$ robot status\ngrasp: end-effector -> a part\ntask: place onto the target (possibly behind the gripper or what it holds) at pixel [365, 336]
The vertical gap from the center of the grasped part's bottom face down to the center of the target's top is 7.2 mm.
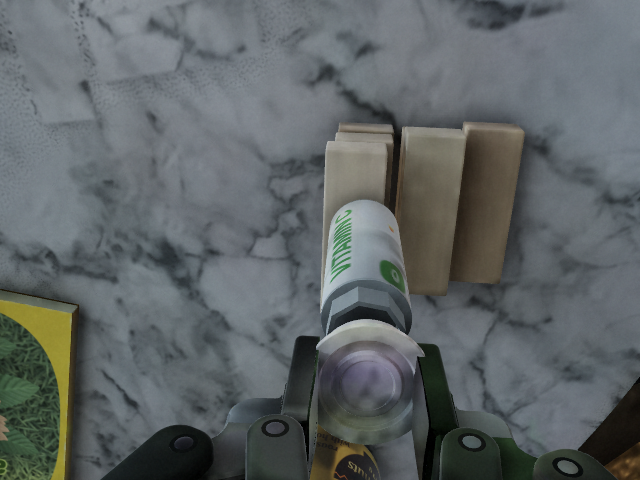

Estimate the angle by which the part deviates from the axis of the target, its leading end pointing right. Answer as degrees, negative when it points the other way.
-1

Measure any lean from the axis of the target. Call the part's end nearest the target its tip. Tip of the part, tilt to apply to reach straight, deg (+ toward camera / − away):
9°

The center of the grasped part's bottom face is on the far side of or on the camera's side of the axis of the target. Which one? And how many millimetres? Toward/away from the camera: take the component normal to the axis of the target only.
far side, 5 mm

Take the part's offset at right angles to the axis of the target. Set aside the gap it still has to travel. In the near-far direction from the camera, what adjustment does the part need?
Move it nearer the camera.
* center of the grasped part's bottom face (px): x=366, y=365
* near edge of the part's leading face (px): x=365, y=318
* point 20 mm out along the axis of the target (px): x=365, y=376
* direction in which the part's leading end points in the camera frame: [0.05, -0.25, 0.97]
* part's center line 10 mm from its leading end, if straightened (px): x=366, y=386
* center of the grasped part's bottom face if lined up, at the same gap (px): x=365, y=349
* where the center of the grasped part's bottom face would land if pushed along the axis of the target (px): x=366, y=351
